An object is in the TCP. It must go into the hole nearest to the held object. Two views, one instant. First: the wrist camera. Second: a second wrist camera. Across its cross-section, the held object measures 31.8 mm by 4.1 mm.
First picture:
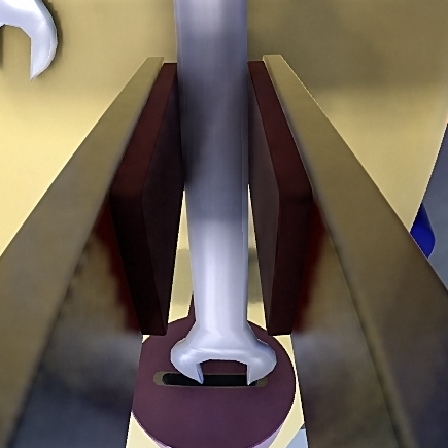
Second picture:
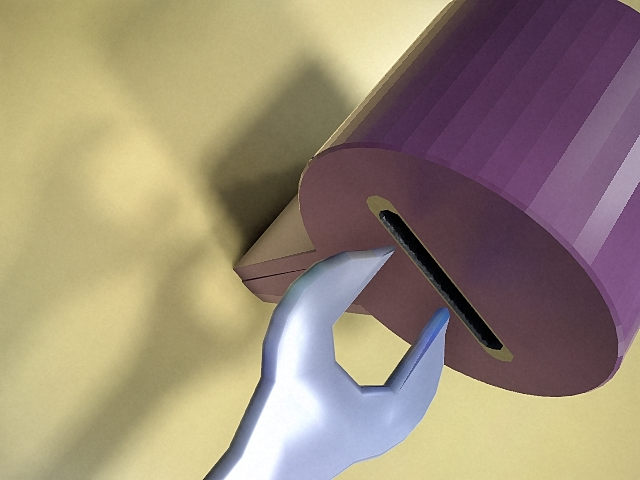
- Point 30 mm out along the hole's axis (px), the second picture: (338, 434)
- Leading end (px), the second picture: (420, 277)
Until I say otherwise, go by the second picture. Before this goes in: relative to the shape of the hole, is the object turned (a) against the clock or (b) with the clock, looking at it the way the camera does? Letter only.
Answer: b
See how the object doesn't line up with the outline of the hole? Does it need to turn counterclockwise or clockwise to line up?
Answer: counterclockwise
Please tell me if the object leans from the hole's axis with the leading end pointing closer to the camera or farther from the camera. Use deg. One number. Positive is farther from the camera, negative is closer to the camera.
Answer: -5
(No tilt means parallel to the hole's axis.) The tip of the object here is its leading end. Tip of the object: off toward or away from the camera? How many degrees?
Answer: Toward, 5°
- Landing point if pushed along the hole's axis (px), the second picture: (432, 261)
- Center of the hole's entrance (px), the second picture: (442, 283)
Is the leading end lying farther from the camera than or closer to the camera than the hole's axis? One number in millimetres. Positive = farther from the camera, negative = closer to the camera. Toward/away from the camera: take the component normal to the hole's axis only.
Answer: -4.0
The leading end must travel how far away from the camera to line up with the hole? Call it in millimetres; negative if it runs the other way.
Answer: +4.0
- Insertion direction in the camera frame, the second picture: [0.57, -0.70, 0.43]
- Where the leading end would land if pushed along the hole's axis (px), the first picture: (224, 384)
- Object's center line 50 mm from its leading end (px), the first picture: (221, 297)
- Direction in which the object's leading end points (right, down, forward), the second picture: [0.63, -0.71, 0.33]
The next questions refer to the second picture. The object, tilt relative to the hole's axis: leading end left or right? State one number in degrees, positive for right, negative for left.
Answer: +3
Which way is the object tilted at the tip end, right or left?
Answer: Right
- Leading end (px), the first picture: (224, 381)
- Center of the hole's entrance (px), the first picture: (210, 380)
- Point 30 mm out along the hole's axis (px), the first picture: (205, 348)
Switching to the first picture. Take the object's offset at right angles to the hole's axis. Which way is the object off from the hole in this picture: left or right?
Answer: right
